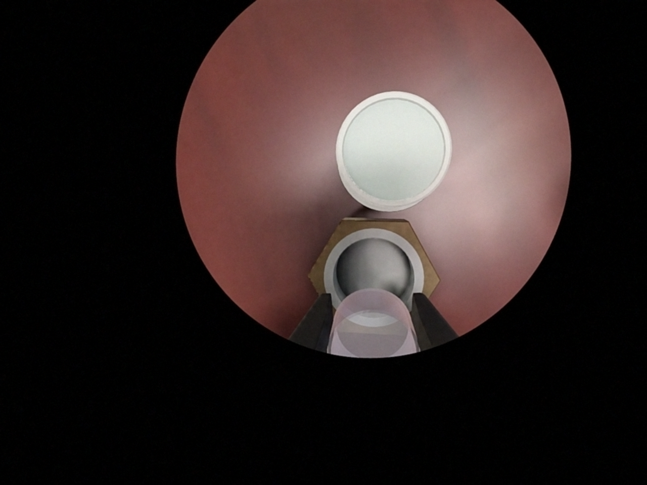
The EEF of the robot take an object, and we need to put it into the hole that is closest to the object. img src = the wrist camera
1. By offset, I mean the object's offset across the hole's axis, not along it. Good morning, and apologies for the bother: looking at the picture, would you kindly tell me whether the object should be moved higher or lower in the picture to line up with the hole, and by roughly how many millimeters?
Higher, by 14 mm
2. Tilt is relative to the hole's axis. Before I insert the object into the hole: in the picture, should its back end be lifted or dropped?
Lifted
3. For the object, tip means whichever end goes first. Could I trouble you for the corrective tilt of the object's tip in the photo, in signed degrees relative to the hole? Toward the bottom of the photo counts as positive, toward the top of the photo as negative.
+3°
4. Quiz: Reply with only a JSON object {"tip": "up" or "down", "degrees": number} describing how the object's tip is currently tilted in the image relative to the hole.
{"tip": "up", "degrees": 3}
